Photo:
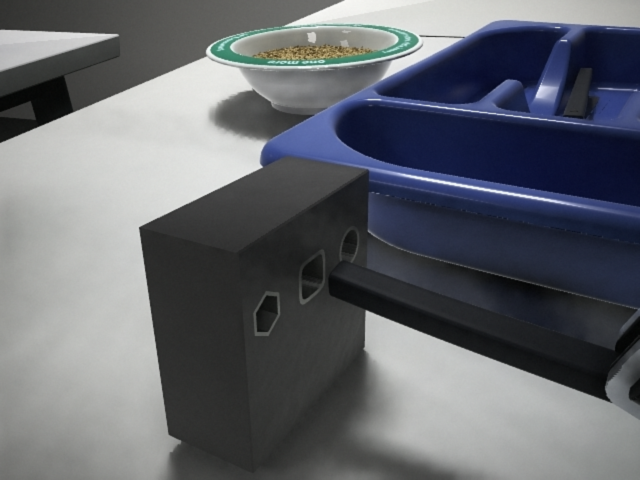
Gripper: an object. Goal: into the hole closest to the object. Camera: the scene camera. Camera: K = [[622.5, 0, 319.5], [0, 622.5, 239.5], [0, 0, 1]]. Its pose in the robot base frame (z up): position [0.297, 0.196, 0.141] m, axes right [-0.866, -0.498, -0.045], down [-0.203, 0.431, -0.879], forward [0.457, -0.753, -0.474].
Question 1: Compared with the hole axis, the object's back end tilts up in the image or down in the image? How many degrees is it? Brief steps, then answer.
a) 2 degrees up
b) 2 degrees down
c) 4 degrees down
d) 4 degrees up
Leading end at (334, 277)
50 mm back along its center line: (505, 335)
If it were straight, that would be at (507, 322)
The difference has a component of 12.7 px down in the image
At about 3.91 px/mm, that's 12.7 / 3.91 = 3.2 mm
Its back end leans asin(3.2 / 50) = 4° that way, so its leading end points up in the image
So: c
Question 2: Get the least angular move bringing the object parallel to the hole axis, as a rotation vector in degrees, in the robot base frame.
[0, 5, 0]
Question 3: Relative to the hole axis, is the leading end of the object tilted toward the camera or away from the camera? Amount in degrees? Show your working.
Leading end at (334, 277)
50 mm back along its center line: (505, 335)
If it were straight, that would be at (507, 322)
The difference has a component of 1.8 px away from the camera
At about 0.66 px/mm, that's 1.8 / 0.66 = 2.7 mm
Its back end leans asin(2.7 / 50) = 3° that way, so its leading end points toward the camera
So: Toward, 3 degrees
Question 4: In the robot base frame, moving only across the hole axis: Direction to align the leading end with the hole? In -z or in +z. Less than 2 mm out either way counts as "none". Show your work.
Move down in the image ≈ 1.5 mm, along [0.00, 0.59, -0.81]
Move away from the camera ≈ -6.8 mm, along [0.00, -0.81, -0.59]
z: 1.5 × -0.81 + -6.8 × -0.59 = 2.8 mm
So: +z
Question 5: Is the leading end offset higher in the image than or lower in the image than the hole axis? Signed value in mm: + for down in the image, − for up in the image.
-1.5
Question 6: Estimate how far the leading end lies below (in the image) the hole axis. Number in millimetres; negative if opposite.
-1.5
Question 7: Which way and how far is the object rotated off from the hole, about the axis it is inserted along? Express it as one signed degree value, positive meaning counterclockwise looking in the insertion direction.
+9°
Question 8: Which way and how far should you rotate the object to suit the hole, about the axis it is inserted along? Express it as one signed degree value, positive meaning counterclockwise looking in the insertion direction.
-9°
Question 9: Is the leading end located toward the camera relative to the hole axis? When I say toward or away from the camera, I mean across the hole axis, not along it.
No
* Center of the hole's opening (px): (312, 276)
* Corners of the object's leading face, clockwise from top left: (342, 256), (342, 279), (326, 298), (326, 275)
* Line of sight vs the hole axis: 63 degrees
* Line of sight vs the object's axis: 68 degrees
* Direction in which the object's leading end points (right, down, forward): [-0.87, -0.27, 0.41]
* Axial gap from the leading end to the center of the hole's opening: 3.7 mm
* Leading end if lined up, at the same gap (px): (323, 279)
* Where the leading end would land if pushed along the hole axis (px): (324, 274)
